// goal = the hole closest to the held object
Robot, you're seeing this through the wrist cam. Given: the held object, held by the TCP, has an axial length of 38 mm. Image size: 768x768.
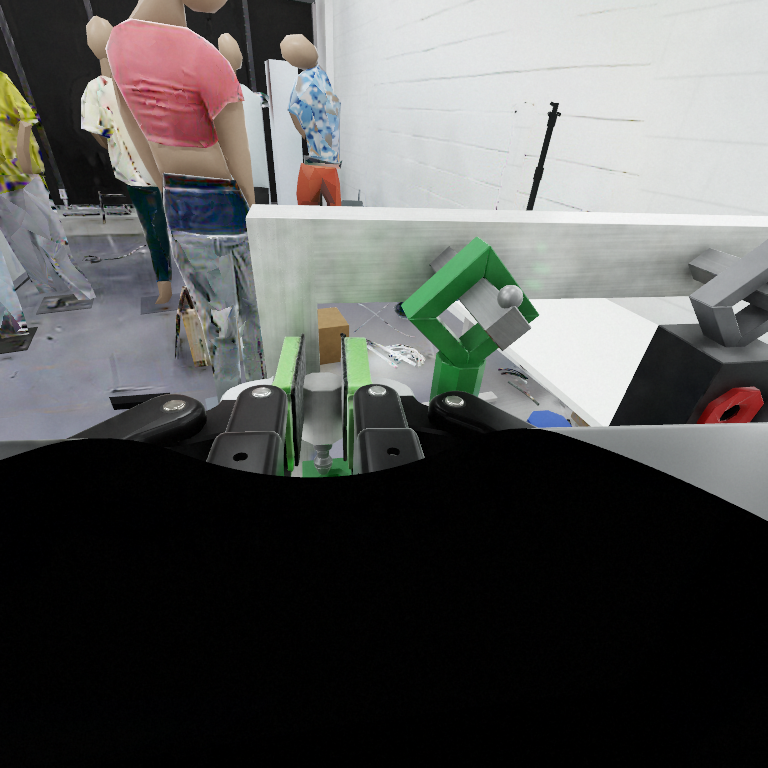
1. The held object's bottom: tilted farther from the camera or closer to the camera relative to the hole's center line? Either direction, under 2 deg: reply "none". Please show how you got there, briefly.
Bottom at [323, 472]
30 mm back along its center line: [322, 401]
If it were straight, that would be at [320, 410]
The difference has a component of 9.9 px farther from the camera
At about 1.77 px/mm, that's 9.9 / 1.77 = 5.6 mm
Its back end leans asin(5.6 / 30) = 11° that way, so its bottom points closer to the camera
So: closer

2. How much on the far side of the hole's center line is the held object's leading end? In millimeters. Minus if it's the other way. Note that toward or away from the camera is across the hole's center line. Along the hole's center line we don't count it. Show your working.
Bottom at [323, 472], hole at [334, 480]
Gap along the axis ≈ 2.8 mm
Pushed straight in, it lands at [323, 477]
Its miss has a component of 3.8 px farther from the camera
Scale that way ≈ 1.99 px/mm
Offset = 3.8 / 1.99 = 1.9 mm
So: 1.9

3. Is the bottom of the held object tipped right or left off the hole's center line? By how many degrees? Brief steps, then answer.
Bottom at [323, 472]
30 mm back along its center line: [322, 401]
If it were straight, that would be at [320, 410]
The difference has a component of 2.0 px right
At about 2.94 px/mm, that's 2.0 / 2.94 = 0.7 mm
Its back end leans asin(0.7 / 30) = 1° that way, so its bottom points left
So: left, 1 deg
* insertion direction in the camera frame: [-0.05, 0.82, 0.56]
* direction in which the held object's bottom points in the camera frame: [-0.05, 0.92, 0.40]
